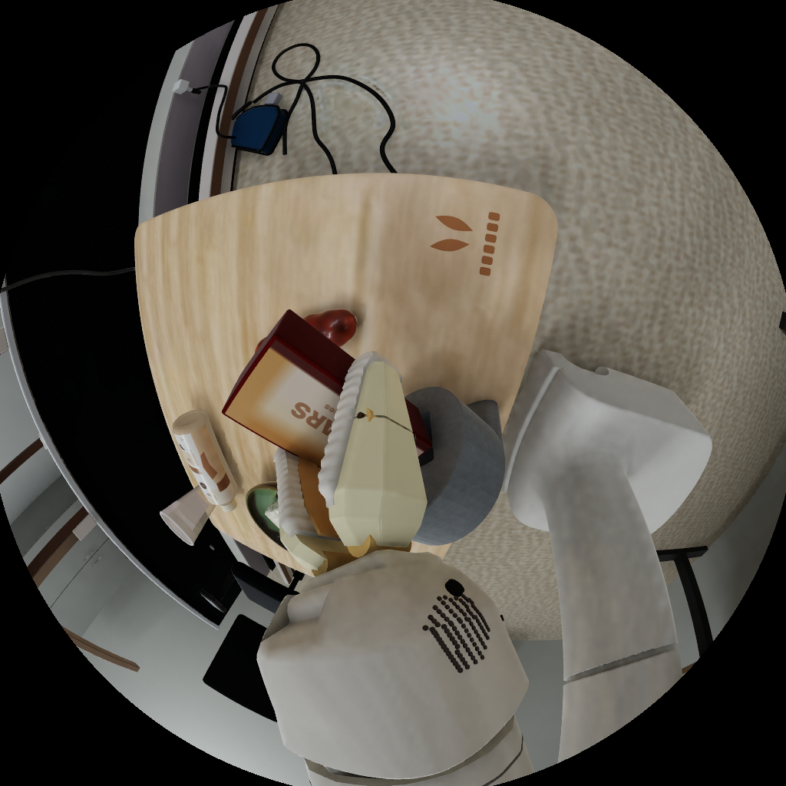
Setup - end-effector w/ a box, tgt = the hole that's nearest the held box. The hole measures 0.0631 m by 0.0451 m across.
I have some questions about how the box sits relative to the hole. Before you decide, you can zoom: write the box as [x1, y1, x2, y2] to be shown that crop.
[210, 310, 470, 570]
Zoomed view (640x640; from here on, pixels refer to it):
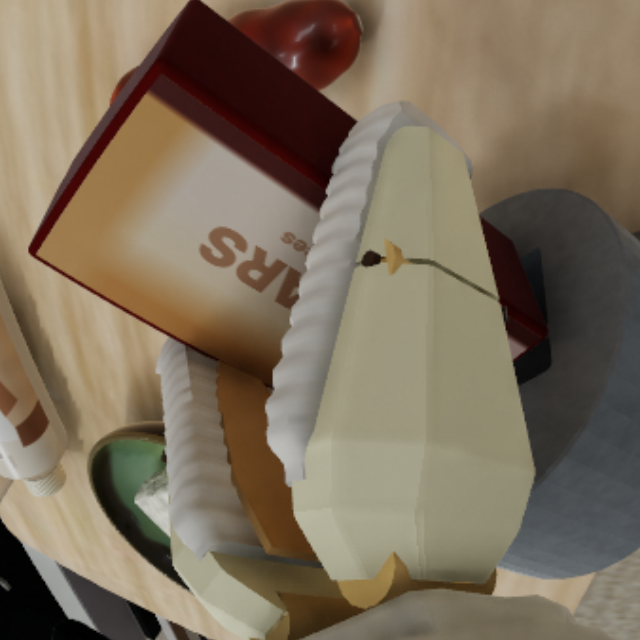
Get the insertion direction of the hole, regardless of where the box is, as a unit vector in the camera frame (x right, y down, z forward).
[0.72, 0.53, 0.44]
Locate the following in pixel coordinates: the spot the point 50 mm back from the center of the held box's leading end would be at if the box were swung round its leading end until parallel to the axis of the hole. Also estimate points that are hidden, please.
x=322, y=263
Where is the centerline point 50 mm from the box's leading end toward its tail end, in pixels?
x=327, y=265
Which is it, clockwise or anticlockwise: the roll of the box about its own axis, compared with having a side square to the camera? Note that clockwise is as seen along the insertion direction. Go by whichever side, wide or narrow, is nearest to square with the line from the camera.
Clockwise
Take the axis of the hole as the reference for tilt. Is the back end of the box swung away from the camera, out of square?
No
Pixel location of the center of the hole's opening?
x=466, y=350
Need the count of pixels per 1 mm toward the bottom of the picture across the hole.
3.3
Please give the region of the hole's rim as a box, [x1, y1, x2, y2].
[393, 245, 552, 450]
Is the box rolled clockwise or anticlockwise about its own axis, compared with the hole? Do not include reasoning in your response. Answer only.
Anticlockwise
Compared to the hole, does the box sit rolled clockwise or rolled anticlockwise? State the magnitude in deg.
Anticlockwise, 12°
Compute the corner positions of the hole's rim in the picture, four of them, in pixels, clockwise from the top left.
x=402, y=337, x=539, y=245, x=552, y=367, x=393, y=450
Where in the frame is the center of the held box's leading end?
x=457, y=345
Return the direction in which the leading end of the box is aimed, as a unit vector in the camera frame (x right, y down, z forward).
[0.69, 0.53, 0.50]
